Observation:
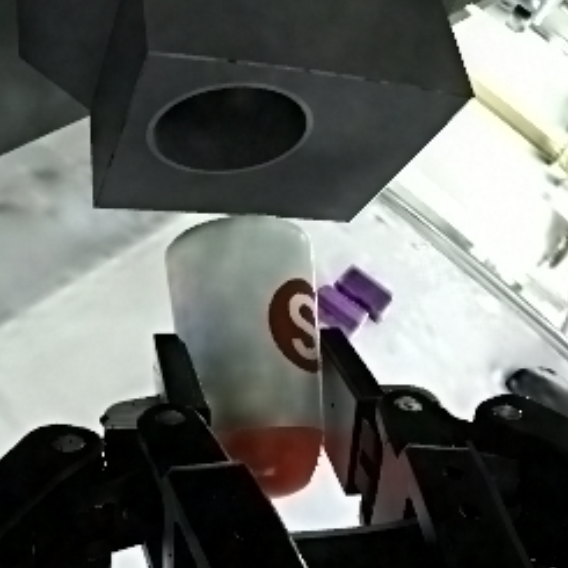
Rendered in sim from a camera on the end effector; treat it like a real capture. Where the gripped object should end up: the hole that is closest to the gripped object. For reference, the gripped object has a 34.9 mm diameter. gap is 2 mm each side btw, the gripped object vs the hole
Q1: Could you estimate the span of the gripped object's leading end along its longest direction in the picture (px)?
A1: 141
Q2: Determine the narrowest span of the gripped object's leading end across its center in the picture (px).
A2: 56
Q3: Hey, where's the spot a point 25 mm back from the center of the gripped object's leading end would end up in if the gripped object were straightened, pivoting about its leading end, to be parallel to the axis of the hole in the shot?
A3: (248, 344)
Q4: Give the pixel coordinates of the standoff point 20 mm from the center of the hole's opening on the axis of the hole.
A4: (239, 202)
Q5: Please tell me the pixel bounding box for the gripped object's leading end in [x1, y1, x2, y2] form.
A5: [166, 210, 306, 268]
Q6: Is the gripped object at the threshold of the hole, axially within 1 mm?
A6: No
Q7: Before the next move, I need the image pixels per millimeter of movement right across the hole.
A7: 4.0
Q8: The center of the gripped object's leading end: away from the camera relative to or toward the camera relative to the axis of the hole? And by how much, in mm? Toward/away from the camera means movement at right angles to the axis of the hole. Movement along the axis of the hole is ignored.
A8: 0.1 mm away
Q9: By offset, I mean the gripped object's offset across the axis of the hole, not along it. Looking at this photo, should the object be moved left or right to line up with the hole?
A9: It should be moved right.
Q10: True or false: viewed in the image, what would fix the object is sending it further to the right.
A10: True
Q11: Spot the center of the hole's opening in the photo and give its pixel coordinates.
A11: (230, 132)
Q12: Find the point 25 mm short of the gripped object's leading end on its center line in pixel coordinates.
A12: (248, 344)
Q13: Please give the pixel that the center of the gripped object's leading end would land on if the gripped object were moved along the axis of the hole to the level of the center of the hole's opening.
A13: (223, 133)
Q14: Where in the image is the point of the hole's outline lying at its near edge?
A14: (224, 87)
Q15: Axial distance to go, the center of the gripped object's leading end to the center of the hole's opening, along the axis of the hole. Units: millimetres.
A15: 30.2 mm
